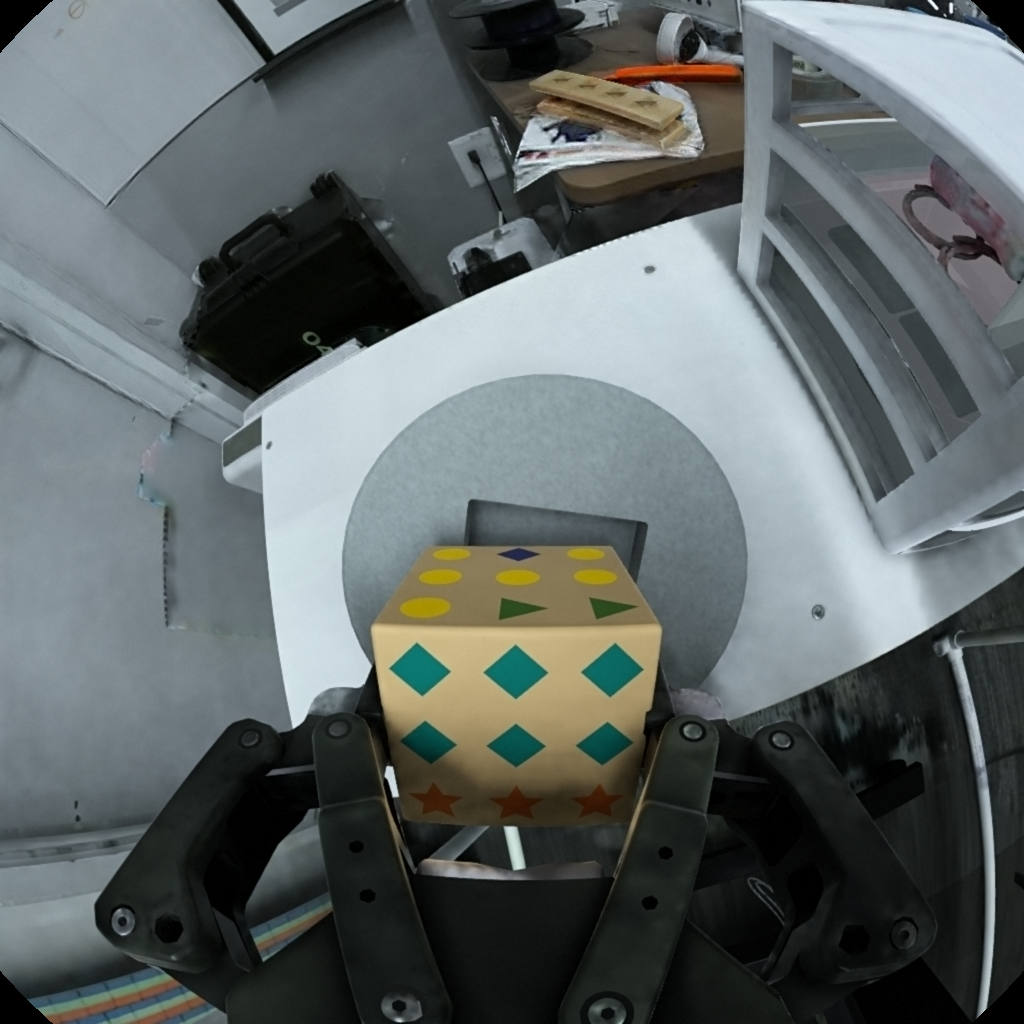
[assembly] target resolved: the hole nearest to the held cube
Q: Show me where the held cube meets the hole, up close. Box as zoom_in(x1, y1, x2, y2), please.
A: zoom_in(230, 350, 670, 790)
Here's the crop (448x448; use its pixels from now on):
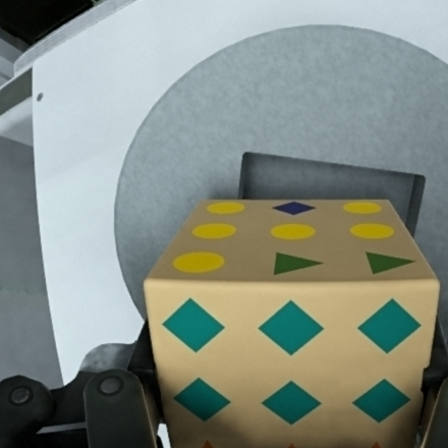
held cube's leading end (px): [294, 285]
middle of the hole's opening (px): [322, 249]
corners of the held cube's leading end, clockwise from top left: [199, 198], [389, 198], [378, 357], [211, 357]
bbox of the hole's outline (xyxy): [226, 150, 426, 333]
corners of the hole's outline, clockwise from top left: [242, 150], [426, 175], [390, 333], [226, 313]
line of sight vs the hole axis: 23°
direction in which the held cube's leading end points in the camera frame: [0.03, -0.21, 0.98]
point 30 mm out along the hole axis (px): [325, 291]
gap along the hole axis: 14 mm
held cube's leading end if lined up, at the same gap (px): [323, 267]
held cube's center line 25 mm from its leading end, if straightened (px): [291, 327]
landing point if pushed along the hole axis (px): [295, 267]

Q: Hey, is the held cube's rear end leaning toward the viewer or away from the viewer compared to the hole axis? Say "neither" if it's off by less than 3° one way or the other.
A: neither

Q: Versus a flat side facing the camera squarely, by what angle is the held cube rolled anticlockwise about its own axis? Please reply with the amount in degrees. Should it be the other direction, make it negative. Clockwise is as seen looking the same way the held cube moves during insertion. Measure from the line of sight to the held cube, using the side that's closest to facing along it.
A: 1

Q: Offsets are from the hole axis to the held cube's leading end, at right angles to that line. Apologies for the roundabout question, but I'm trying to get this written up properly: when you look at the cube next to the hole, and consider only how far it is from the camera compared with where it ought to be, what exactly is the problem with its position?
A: It's too far from the camera

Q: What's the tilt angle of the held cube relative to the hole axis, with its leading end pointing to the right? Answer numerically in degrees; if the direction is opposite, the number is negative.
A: -1

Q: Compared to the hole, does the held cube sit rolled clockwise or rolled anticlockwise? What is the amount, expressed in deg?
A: anticlockwise, 8°
